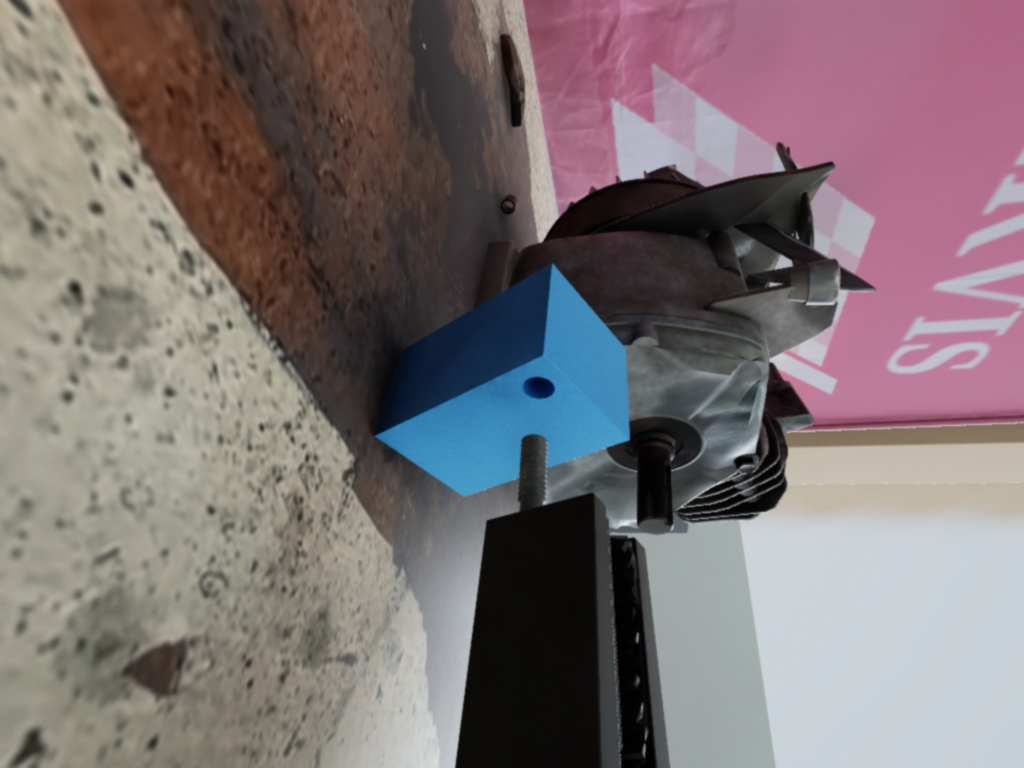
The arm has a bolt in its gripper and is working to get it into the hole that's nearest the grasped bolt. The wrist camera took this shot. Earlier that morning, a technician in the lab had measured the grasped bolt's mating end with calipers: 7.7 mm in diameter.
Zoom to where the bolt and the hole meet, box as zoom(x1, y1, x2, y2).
zoom(490, 320, 700, 530)
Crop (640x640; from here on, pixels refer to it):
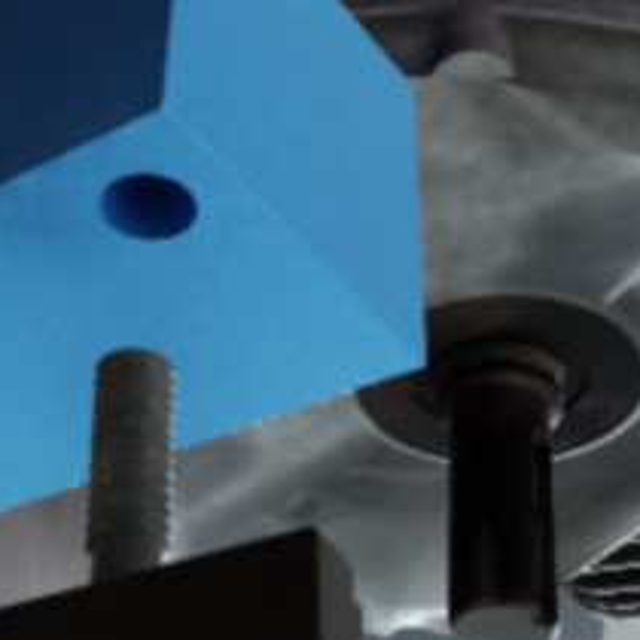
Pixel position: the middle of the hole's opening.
(147, 207)
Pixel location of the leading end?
(135, 372)
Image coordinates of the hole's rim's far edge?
(144, 239)
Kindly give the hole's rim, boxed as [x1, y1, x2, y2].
[98, 173, 197, 240]
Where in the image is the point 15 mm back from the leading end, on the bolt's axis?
(129, 506)
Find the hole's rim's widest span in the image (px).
100
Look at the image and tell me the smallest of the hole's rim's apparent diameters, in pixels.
66
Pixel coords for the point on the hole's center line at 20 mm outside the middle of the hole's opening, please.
(131, 373)
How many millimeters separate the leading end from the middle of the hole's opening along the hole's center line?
14 mm
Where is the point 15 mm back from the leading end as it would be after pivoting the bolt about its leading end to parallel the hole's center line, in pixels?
(122, 507)
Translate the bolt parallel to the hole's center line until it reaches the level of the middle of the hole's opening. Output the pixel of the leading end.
(146, 264)
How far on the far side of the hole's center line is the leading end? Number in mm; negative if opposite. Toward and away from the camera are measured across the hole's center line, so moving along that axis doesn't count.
9
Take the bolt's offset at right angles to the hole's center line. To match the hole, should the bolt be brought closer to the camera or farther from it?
Closer
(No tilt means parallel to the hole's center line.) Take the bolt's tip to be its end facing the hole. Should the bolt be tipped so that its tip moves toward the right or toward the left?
Its tip should move toward the right.
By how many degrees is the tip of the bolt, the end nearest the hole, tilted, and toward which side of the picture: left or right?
2° to the left
